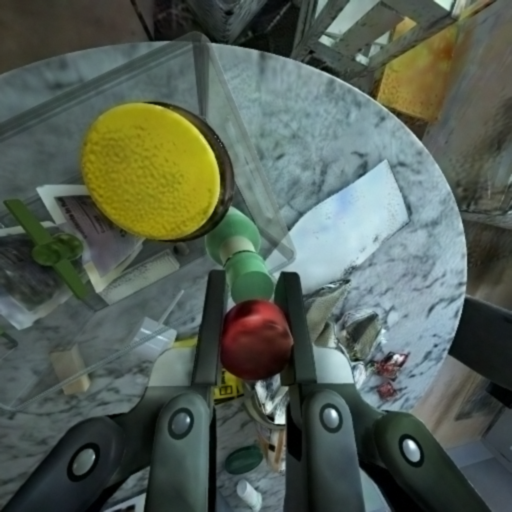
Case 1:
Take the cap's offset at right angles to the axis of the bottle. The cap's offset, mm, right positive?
-4.7 mm
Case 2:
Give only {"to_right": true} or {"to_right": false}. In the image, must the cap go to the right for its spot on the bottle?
{"to_right": true}
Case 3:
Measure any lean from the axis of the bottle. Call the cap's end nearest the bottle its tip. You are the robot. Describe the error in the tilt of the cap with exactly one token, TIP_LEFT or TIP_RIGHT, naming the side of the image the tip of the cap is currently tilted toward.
TIP_RIGHT
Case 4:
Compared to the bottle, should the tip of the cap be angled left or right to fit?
Left.
